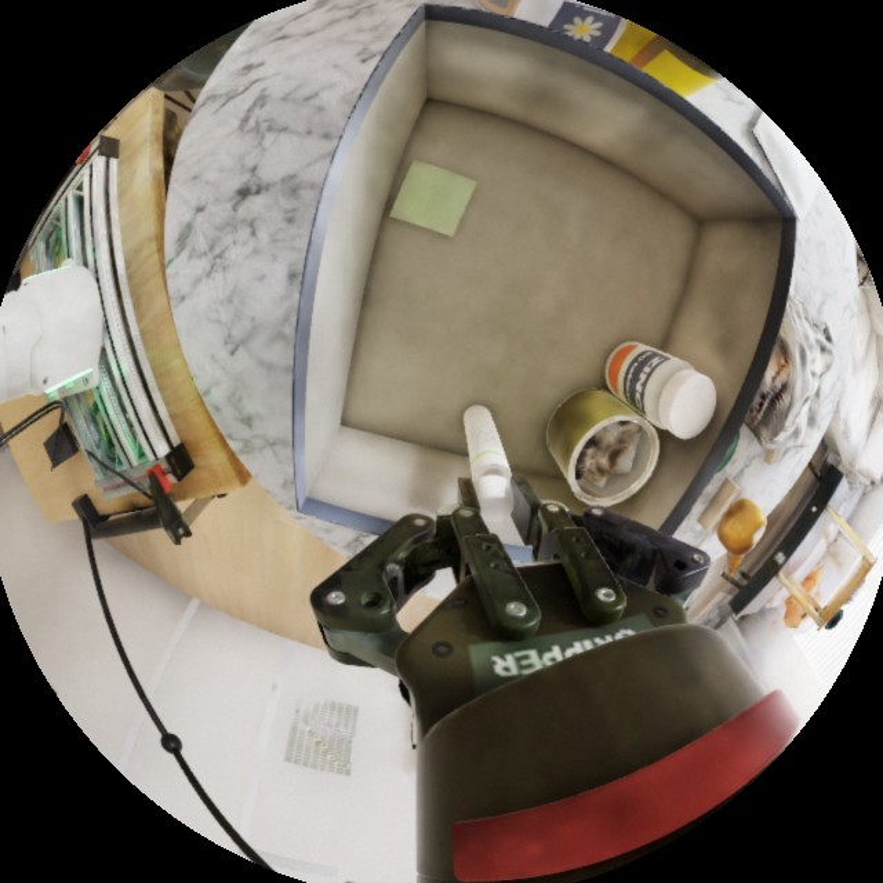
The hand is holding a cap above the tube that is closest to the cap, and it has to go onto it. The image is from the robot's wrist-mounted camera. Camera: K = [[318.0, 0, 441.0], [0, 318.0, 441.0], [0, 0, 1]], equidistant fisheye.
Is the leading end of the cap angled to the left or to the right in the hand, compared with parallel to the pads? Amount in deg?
Right, 1°
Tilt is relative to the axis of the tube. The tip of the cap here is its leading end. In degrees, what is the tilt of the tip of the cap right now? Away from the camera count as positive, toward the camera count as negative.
-13°
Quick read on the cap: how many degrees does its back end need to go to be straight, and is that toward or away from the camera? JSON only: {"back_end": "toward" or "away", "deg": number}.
{"back_end": "toward", "deg": 13}
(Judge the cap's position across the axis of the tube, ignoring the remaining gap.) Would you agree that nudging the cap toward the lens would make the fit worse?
Yes
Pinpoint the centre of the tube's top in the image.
(492, 479)
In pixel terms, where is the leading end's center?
(489, 489)
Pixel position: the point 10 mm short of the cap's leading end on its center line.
(491, 504)
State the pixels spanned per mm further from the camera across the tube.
1.4
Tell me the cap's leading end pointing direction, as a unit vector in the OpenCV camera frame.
[-0.01, -0.65, 0.76]
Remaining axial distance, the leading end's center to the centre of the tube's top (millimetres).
15 mm
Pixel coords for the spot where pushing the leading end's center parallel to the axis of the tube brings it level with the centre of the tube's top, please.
(486, 474)
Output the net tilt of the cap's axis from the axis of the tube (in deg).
13°
